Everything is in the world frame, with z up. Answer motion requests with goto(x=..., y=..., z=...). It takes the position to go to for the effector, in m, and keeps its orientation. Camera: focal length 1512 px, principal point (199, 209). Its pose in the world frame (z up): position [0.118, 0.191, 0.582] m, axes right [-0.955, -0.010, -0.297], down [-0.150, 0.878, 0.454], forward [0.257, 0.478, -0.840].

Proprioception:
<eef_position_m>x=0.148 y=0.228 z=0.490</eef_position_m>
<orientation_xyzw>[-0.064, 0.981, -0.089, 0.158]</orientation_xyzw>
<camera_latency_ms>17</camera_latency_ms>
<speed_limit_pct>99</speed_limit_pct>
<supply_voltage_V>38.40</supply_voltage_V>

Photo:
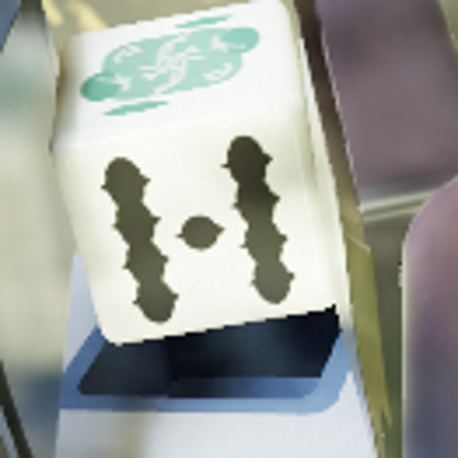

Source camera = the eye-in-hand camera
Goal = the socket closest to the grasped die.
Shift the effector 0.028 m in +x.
goto(x=0.176, y=0.228, z=0.490)
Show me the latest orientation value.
[-0.064, 0.981, -0.089, 0.158]
